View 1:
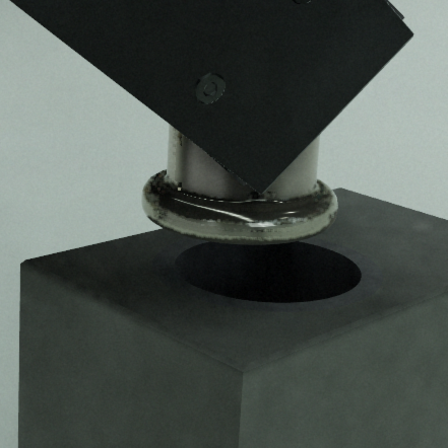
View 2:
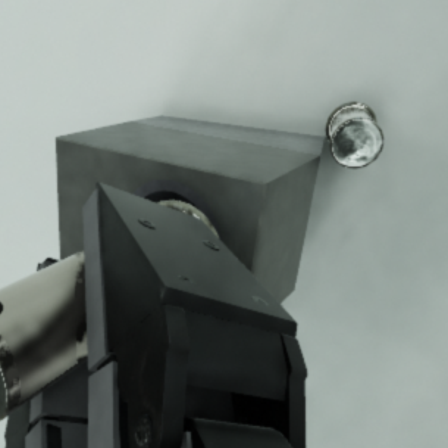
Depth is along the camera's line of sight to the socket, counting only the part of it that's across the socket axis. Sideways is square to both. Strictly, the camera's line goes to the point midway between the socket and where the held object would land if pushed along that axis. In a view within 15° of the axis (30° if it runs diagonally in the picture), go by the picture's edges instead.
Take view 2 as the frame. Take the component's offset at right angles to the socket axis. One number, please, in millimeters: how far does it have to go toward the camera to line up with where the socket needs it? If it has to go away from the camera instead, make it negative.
-9.6 mm
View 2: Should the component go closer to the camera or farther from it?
Farther
